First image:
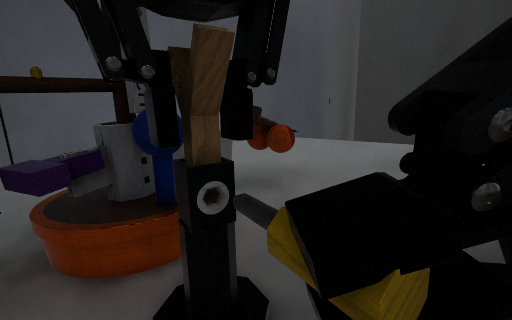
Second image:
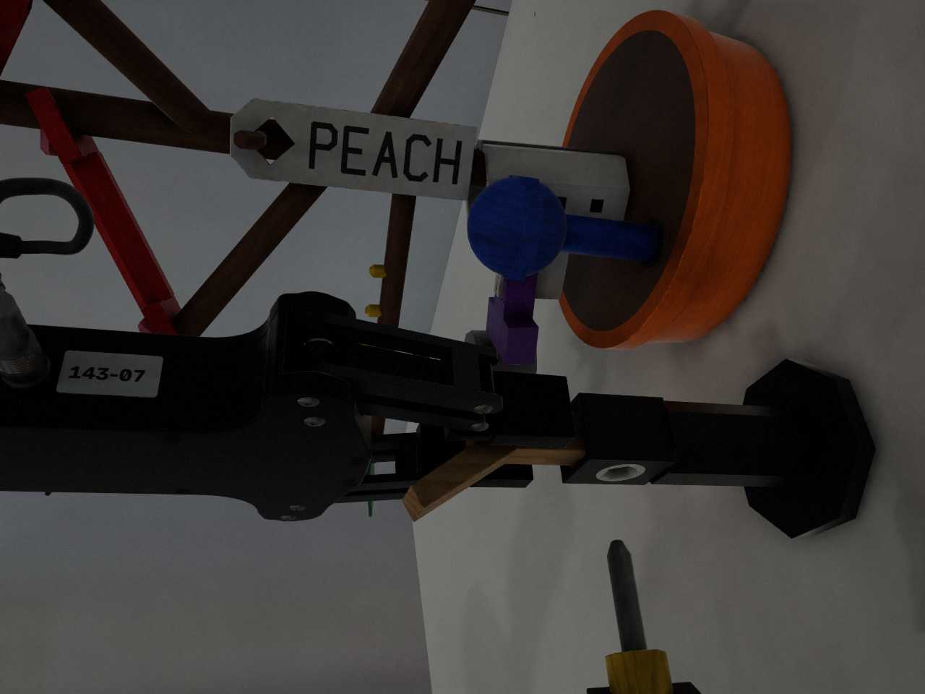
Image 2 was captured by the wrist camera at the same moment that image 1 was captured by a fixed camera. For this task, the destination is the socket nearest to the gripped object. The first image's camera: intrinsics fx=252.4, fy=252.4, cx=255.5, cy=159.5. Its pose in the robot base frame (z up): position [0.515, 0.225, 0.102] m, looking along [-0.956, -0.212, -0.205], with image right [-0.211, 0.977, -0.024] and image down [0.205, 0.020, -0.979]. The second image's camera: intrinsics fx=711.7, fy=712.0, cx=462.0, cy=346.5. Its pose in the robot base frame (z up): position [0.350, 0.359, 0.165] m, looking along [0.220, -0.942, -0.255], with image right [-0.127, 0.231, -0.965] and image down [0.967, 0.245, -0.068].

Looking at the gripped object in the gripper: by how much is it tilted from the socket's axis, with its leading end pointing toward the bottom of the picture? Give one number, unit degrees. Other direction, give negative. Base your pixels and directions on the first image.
1
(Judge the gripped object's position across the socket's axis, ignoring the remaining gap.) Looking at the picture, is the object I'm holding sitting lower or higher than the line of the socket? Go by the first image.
higher
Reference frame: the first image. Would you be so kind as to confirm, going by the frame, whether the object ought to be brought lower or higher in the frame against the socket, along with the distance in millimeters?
Lower, 5.4 mm
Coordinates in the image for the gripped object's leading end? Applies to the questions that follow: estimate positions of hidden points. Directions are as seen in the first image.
(236,199)
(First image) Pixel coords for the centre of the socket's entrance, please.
(213,197)
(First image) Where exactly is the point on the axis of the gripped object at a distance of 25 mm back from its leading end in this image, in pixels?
(282,226)
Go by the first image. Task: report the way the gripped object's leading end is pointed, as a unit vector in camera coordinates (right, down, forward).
[-0.53, -0.15, 0.84]
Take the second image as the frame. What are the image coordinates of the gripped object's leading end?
(616,540)
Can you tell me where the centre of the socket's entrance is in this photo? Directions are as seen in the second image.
(620,472)
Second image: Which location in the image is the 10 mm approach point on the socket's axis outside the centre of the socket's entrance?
(626,507)
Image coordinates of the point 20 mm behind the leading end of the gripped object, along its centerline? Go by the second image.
(629,619)
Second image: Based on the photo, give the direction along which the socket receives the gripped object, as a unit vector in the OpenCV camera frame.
[-0.07, -0.87, 0.50]
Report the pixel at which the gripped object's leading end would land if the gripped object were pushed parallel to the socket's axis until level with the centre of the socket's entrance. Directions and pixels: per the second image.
(604,471)
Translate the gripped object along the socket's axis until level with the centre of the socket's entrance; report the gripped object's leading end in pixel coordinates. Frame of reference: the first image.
(214,185)
